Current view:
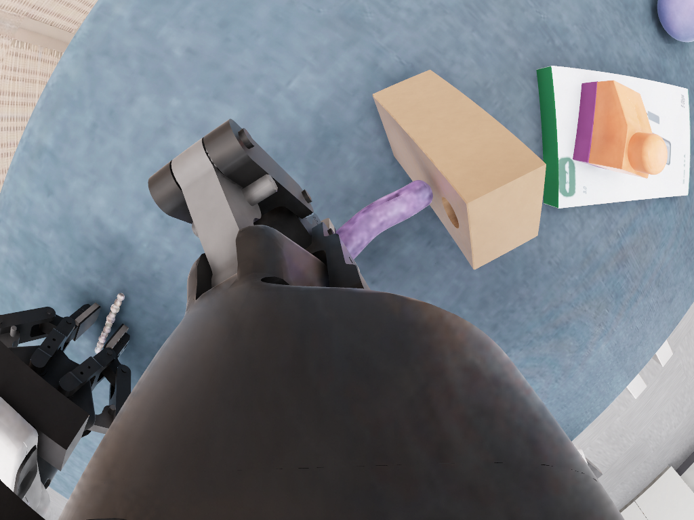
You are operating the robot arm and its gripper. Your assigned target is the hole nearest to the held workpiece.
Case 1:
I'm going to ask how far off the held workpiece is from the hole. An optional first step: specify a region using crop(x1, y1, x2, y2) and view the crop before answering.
crop(330, 120, 470, 260)
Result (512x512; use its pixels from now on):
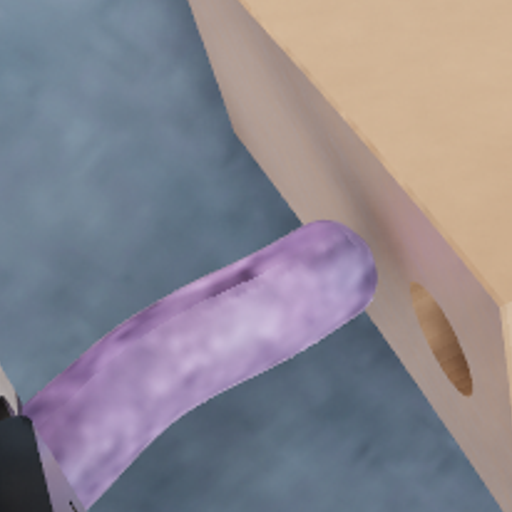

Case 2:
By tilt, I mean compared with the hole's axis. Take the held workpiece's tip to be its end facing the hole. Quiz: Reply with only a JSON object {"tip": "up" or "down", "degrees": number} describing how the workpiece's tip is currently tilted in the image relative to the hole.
{"tip": "up", "degrees": 4}

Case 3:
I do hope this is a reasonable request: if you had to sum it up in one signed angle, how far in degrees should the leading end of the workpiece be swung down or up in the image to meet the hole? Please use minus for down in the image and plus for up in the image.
-4°

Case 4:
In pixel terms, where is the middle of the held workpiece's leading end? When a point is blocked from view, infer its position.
(365, 252)

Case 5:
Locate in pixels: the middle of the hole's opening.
(441, 339)

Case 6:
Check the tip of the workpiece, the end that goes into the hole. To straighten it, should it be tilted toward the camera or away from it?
Toward the camera

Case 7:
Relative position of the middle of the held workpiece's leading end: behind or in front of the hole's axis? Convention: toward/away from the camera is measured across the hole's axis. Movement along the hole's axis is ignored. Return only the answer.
behind

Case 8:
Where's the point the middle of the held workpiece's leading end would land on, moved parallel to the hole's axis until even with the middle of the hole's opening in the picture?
(381, 244)

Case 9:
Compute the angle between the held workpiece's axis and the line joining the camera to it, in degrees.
67°
